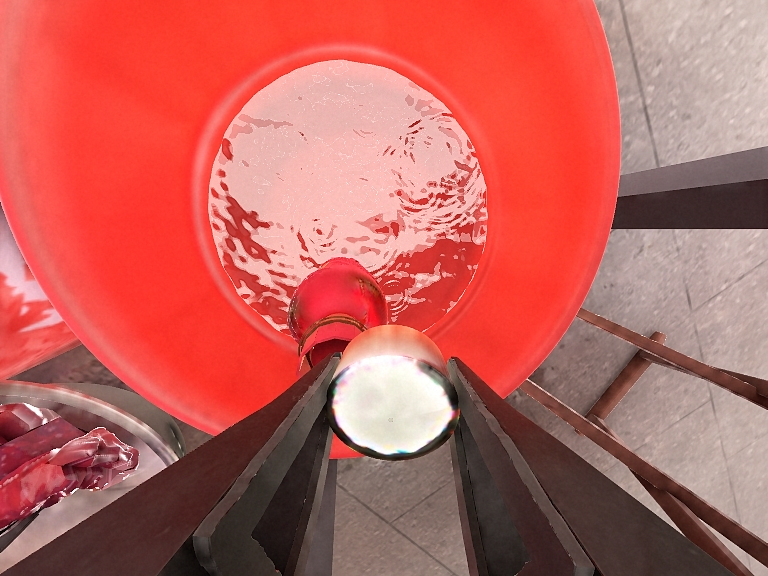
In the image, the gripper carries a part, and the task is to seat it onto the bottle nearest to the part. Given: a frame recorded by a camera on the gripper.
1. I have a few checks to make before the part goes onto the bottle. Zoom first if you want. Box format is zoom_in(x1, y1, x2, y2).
zoom_in(230, 190, 510, 470)
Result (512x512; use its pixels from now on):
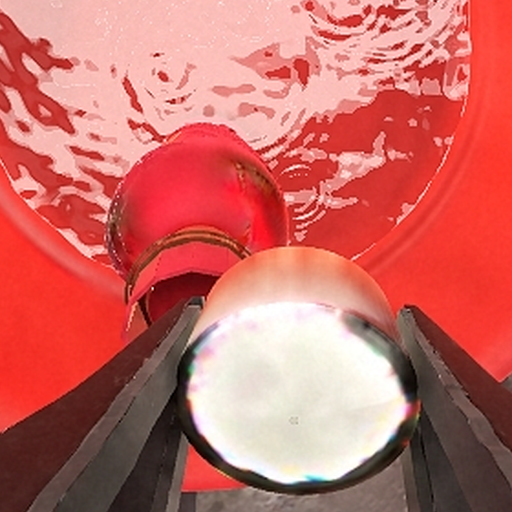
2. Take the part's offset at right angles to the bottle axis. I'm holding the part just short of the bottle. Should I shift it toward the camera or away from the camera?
I should shift it away from the camera.
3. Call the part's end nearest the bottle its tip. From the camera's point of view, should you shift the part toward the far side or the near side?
The far side
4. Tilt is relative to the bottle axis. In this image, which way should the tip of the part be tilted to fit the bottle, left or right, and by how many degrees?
Left, 12.1 degrees
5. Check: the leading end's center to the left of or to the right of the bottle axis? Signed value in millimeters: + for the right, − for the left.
+26.4
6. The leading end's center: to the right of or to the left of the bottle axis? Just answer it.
Right
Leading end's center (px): (296, 330)
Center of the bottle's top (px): (194, 331)
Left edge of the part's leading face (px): (202, 330)
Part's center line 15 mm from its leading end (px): (295, 378)
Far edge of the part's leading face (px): (300, 405)
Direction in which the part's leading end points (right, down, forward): [0.06, -0.30, 0.95]
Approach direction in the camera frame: [-0.15, -0.25, 0.96]
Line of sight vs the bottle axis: 34.9°
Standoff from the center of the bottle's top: 21.4 mm
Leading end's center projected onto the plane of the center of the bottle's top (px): (282, 285)
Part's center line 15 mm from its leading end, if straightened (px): (310, 375)
